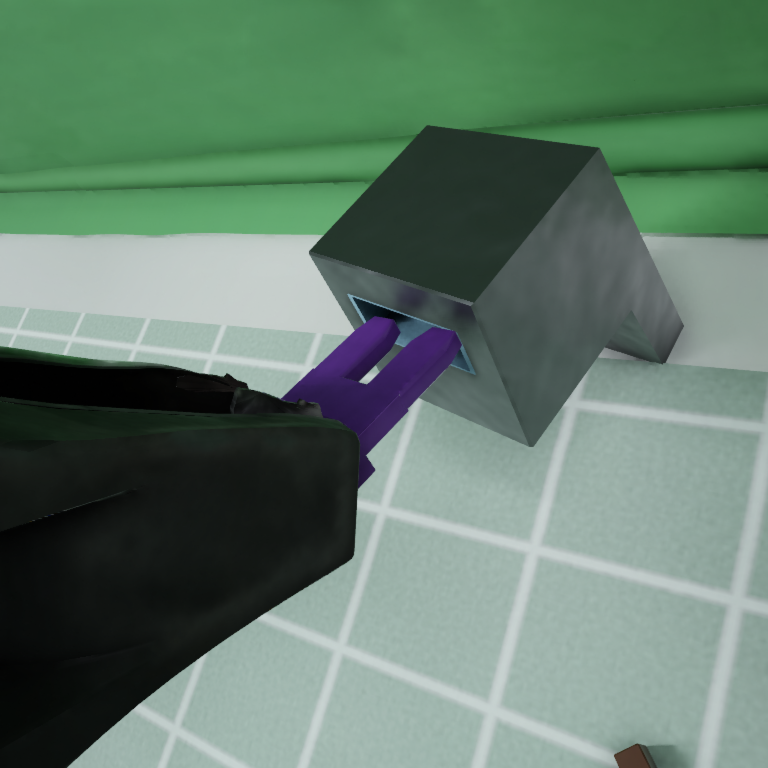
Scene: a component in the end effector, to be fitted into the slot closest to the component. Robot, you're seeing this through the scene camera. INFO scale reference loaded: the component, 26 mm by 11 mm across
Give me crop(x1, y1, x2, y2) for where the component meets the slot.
crop(280, 180, 600, 500)
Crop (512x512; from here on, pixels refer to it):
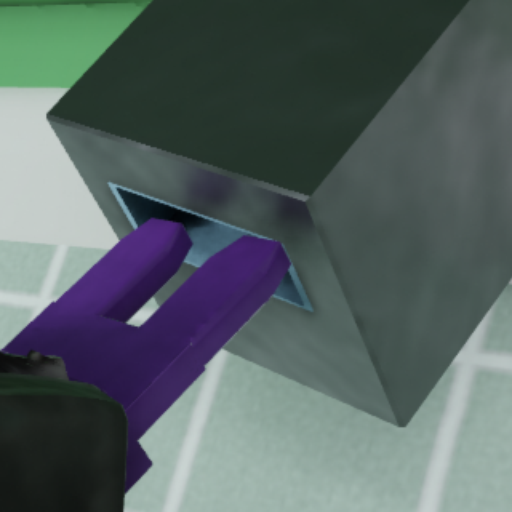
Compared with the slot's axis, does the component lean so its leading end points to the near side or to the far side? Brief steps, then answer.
If it were straight, the component would be seen about 67° from end-on
It's seen about 64° from end-on
Its tail end leans 67 - 64 = 3° to the near side, so its leading end points to the far side
Answer: far side
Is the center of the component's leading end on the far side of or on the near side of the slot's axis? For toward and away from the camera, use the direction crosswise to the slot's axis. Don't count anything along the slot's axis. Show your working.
Leading end at (220, 237), slot at (207, 244)
Gap along the axis ≈ 2.2 mm
Pushed straight in, it lands at (232, 223)
Its miss has a component of 32.1 px to the near side
Scale that way ≈ 3.31 px/mm
Offset = 32.1 / 3.31 = 9.7 mm
Answer: near side
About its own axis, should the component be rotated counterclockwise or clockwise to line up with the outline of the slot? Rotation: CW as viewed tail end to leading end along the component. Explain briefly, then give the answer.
Across its leading end, its midline runs from (213, 224) to (228, 251)
Matched to the slot, that would run from (216, 225) to (225, 250)
So it's rolled about 12° counterclockwise
Answer: clockwise
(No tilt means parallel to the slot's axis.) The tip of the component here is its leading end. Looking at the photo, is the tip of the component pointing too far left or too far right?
It's pointing too far right.
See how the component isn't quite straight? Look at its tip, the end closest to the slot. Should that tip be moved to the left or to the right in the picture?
Left
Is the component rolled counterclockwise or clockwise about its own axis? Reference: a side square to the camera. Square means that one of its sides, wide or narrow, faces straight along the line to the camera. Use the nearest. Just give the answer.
clockwise
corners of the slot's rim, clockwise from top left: (114, 186), (275, 243), (305, 306), (149, 246)
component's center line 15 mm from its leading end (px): (133, 323)
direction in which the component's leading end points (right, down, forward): [0.66, -0.66, 0.36]
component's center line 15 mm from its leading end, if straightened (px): (141, 333)
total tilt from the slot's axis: 6°
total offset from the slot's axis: 9.7 mm
